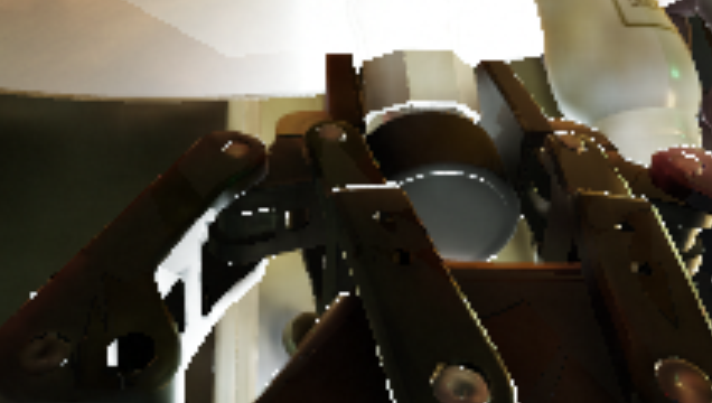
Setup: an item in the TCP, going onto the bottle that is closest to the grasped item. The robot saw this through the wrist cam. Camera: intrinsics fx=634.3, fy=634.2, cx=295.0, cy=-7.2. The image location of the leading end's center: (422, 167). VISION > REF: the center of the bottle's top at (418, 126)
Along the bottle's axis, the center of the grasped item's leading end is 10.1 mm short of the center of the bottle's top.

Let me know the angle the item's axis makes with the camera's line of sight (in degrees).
46.0 degrees
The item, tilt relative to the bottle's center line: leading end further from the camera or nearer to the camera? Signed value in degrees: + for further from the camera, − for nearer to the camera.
26.6
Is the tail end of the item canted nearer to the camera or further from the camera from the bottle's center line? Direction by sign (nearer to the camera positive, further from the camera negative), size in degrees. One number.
26.6
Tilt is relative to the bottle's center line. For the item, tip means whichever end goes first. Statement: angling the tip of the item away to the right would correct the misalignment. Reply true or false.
true
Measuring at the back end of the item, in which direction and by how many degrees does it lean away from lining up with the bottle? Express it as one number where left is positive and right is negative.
-5.0°
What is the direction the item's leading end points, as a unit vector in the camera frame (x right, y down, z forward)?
[-0.01, -0.49, 0.87]
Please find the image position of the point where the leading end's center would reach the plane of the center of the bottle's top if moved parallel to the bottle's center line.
(417, 126)
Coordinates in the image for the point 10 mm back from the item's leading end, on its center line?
(430, 200)
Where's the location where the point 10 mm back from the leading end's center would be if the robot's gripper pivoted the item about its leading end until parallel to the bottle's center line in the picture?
(427, 210)
